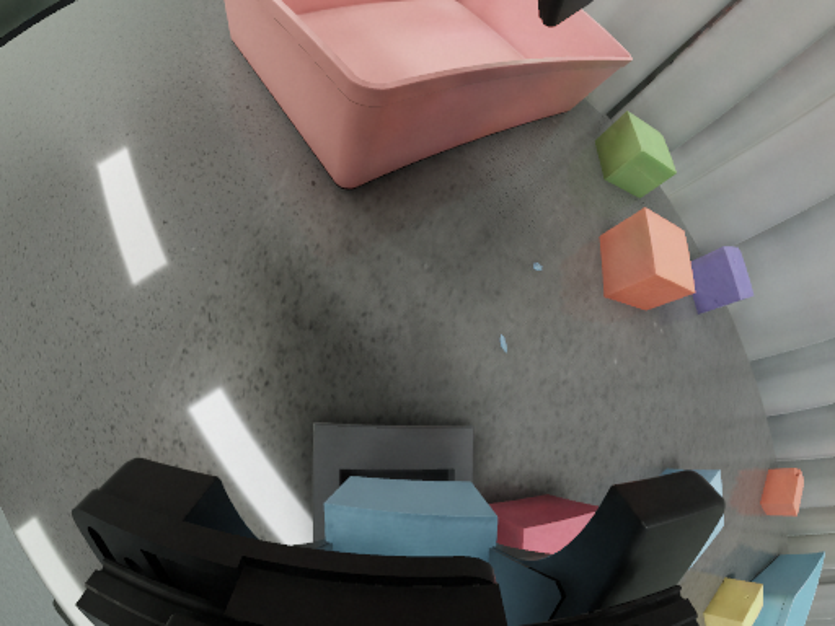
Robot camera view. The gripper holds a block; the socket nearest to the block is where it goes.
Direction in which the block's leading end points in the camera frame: [-0.01, 0.27, 0.96]
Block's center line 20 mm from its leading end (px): (408, 547)
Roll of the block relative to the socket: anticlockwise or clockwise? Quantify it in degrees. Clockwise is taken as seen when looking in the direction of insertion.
Clockwise, 1.1°
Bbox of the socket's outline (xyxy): [339, 467, 454, 575]
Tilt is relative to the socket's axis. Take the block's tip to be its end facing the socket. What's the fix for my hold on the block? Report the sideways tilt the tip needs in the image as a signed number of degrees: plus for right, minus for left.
-16.4°
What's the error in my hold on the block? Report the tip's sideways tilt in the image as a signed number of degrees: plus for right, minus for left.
16.4°
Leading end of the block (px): (408, 533)
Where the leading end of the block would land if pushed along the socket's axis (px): (399, 523)
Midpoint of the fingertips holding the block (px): (406, 544)
